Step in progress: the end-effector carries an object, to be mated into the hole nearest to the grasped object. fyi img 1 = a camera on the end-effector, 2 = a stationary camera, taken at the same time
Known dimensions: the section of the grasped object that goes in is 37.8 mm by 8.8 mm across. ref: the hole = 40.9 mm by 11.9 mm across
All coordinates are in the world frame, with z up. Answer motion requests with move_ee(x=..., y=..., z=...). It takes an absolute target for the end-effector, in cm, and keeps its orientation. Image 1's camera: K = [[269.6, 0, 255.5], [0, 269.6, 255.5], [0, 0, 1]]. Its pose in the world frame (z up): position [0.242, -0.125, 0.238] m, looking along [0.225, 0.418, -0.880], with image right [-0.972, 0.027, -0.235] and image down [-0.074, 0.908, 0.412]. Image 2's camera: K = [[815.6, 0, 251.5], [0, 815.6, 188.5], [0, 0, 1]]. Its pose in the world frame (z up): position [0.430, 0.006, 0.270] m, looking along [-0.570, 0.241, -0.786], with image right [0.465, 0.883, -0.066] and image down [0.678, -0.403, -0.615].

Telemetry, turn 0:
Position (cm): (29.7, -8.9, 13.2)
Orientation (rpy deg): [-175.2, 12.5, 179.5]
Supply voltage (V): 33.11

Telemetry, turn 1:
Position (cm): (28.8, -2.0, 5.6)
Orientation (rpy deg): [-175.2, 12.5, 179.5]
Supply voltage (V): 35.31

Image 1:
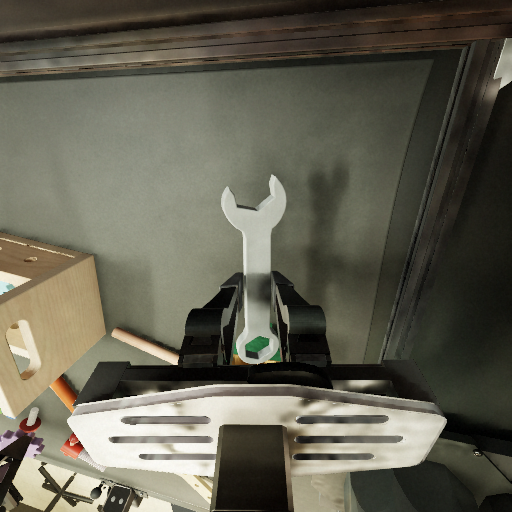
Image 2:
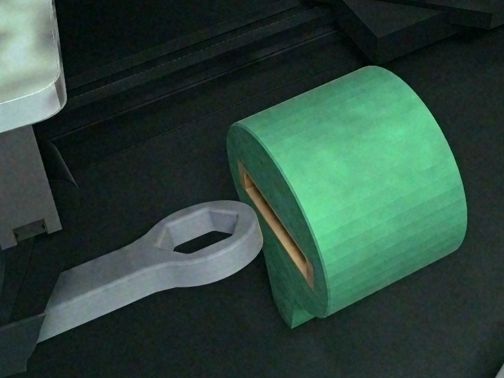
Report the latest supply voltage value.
35.31 V

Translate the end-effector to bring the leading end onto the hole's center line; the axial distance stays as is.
move_ee(x=29.3, y=-2.0, z=5.6)
